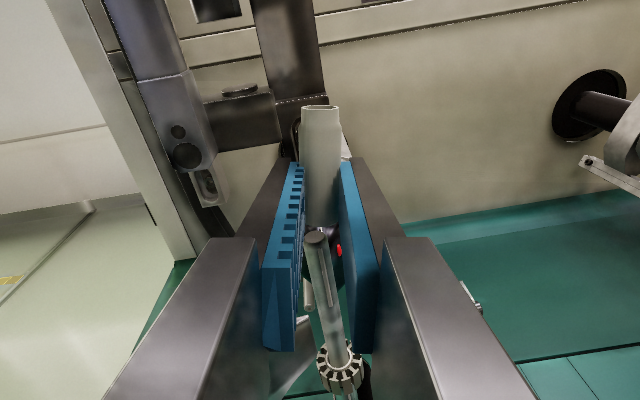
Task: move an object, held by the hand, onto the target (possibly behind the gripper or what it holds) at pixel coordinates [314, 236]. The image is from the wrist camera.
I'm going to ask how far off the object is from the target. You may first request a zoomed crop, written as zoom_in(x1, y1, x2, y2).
zoom_in(230, 130, 380, 280)
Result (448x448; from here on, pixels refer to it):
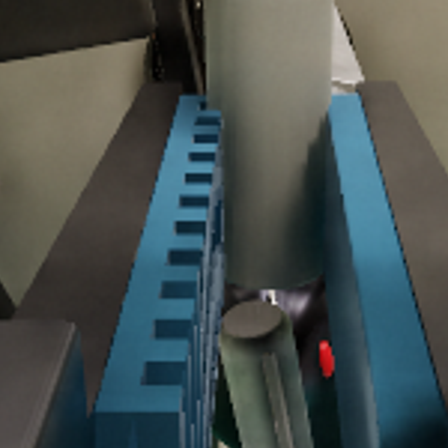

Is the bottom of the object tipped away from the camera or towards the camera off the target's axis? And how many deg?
towards, 7°

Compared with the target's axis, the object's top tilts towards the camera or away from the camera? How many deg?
away, 7°

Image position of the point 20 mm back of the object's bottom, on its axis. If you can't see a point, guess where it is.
[269, 58]

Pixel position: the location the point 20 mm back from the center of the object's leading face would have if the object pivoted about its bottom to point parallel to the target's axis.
[233, 70]

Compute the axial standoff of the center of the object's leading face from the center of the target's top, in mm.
5.6 mm

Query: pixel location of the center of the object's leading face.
[269, 265]

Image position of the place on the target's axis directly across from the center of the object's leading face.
[242, 271]

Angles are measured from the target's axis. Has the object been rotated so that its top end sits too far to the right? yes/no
yes

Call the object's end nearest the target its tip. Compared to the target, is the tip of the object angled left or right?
Left.

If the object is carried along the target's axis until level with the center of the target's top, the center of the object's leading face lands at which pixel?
[278, 312]

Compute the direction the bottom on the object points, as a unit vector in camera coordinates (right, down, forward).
[0.00, 0.92, 0.39]
